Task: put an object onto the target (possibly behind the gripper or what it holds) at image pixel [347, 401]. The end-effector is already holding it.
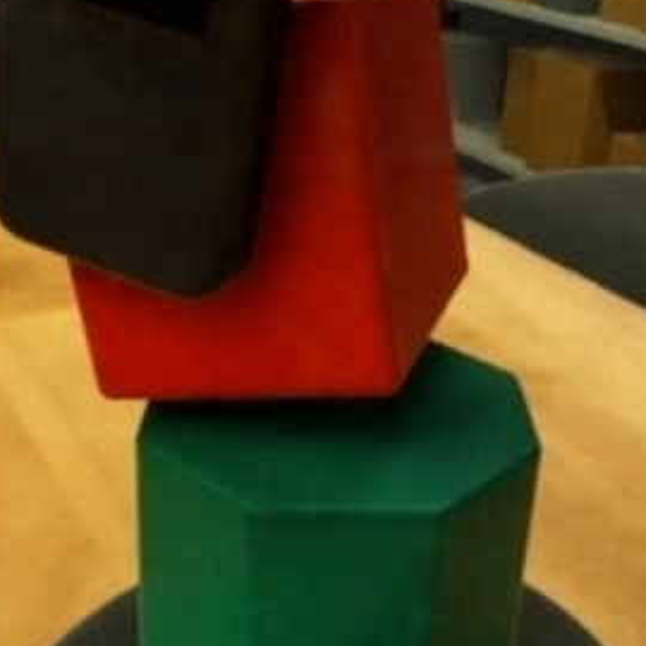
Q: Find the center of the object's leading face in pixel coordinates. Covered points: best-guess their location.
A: [306, 332]
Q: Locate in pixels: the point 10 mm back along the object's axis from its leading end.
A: [290, 239]
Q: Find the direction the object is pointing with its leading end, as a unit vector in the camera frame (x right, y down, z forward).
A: [0.09, 0.94, 0.33]
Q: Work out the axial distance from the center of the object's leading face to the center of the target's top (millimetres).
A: 4.0
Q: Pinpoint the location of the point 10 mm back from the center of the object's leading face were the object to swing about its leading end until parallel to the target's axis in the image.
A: [309, 240]
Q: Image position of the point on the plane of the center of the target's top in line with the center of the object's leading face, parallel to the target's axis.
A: [304, 368]
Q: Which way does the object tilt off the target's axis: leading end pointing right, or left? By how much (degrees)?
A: 11 degrees right
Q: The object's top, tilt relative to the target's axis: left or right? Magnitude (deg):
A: 11 degrees left
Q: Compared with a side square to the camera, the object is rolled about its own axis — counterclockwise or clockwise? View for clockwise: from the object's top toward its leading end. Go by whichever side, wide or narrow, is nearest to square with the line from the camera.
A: Clockwise
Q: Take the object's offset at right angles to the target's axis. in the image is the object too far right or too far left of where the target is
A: too far left
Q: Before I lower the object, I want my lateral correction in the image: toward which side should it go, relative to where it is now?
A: The right.
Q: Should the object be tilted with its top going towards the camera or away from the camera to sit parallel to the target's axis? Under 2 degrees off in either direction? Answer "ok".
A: Towards
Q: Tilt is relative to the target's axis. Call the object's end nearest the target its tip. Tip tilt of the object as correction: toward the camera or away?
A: As correction, the tip should be tilted 5° away from the camera.
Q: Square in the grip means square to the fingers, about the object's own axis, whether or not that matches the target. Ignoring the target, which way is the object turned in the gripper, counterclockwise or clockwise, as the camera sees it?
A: It's turned counterclockwise in the gripper.
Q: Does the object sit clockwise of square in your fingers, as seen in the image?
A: No
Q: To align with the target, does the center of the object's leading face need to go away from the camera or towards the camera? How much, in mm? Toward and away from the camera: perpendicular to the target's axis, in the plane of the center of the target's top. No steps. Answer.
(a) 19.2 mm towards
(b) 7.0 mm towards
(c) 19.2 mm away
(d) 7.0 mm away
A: b
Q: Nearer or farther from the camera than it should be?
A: farther
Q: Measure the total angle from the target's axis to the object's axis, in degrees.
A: 12
